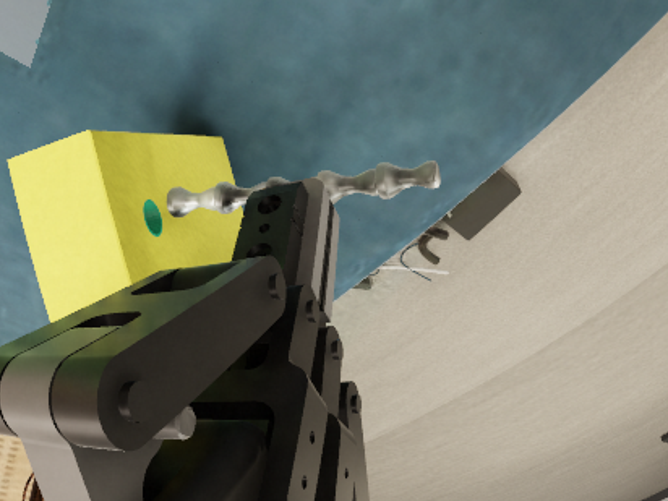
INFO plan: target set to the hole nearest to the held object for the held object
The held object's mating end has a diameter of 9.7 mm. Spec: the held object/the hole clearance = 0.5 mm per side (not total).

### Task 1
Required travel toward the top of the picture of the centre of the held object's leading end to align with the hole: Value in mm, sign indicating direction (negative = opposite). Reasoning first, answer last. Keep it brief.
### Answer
Leading end at (174,202), hole at (153,218)
Gap along the axis ≈ 7.4 mm
Pushed straight in, it lands at (154,208)
Its miss has a component of 9.1 px toward the top of the picture
Scale that way ≈ 3.1 px/mm
Offset = 9.1 / 3.1 = 2.9 mm
Final answer: -2.9
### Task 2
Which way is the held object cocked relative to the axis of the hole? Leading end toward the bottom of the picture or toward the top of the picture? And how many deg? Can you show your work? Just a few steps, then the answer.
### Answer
Leading end at (174,202)
50 mm back along its center line: (320,187)
If it were straight, that would be at (324,159)
The difference has a component of 25.3 px toward the bottom of the picture
At about 3.47 px/mm, that's 25.3 / 3.47 = 7.3 mm
Its back end leans asin(7.3 / 50) = 8° that way, so its leading end points toward the top of the picture
Final answer: Up, 8 degrees
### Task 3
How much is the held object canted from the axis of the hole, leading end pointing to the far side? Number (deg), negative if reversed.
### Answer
12
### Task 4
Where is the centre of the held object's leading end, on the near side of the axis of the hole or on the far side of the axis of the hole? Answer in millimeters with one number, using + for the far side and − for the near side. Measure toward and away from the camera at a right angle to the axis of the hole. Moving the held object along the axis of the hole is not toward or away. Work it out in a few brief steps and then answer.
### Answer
Leading end at (174,202), hole at (153,218)
Gap along the axis ≈ 7.4 mm
Pushed straight in, it lands at (154,208)
Its miss has a component of 3.9 px to the far side
Scale that way ≈ 1.34 px/mm
Offset = 3.9 / 1.34 = 2.9 mm
Final answer: 2.9
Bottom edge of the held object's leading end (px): (176,217)
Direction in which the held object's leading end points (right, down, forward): [-0.87, 0.13, 0.48]
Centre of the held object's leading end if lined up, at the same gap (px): (173,212)
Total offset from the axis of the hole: 4.1 mm
